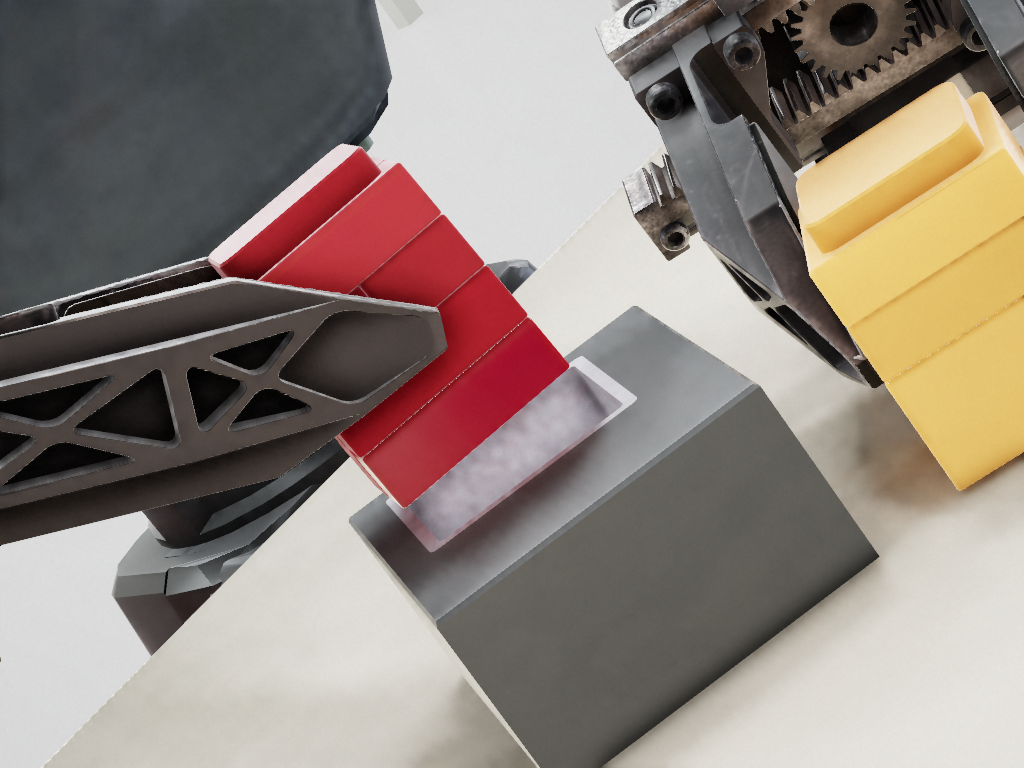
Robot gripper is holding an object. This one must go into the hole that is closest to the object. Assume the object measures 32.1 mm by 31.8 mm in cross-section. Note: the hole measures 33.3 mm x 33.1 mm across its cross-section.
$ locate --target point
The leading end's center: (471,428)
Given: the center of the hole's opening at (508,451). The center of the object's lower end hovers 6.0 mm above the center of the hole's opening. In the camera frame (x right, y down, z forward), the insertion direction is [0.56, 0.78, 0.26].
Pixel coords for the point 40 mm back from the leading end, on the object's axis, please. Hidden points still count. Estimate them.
(296,220)
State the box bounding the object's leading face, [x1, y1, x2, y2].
[376, 351, 571, 510]
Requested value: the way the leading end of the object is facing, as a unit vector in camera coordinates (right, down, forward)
[0.63, 0.76, 0.16]
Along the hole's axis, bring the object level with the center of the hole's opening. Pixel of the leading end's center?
(494,460)
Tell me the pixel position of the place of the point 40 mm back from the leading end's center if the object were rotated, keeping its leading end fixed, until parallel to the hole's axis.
(314,211)
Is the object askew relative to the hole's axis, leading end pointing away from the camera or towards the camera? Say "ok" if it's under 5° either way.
towards
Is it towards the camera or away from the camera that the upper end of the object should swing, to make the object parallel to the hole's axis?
towards
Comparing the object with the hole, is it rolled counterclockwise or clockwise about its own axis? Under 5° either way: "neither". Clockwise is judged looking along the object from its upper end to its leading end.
neither
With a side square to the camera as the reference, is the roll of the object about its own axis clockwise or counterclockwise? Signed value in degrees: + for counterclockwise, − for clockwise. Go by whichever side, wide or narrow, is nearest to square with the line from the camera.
3
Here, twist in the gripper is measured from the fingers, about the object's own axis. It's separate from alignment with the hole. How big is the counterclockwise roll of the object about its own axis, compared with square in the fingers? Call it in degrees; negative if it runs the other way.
1
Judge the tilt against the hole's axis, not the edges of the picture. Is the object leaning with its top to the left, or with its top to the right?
Top to the left
